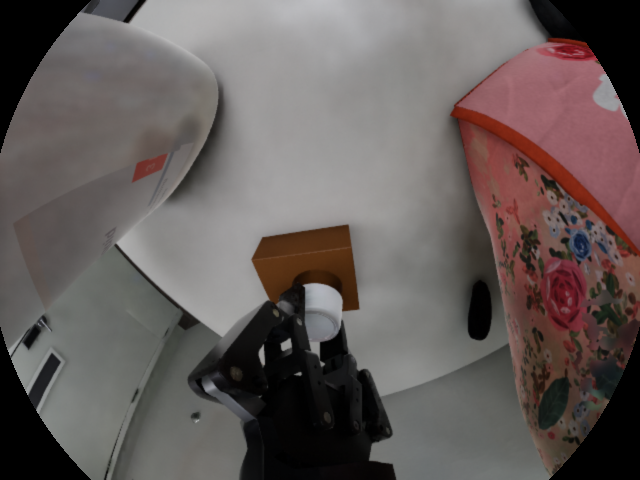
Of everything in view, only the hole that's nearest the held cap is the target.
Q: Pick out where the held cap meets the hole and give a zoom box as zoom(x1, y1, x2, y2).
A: zoom(250, 240, 360, 350)
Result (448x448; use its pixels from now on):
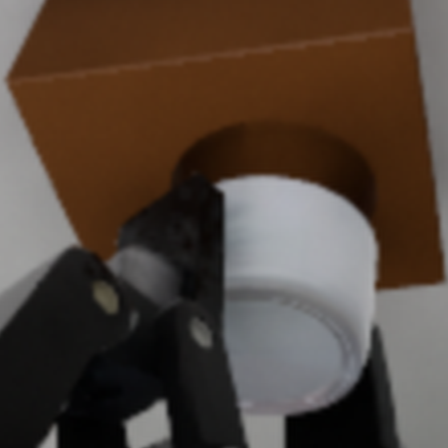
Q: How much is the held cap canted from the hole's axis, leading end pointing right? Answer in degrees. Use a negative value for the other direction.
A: 2
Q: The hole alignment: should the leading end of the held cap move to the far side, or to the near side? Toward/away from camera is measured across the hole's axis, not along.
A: Far side
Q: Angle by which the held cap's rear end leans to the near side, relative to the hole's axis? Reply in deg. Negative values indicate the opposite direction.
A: -1
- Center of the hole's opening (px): (274, 200)
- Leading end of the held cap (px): (269, 253)
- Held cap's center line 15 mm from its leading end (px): (262, 311)
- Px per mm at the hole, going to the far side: 3.2
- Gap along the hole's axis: 18 mm
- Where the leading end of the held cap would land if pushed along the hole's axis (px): (274, 192)
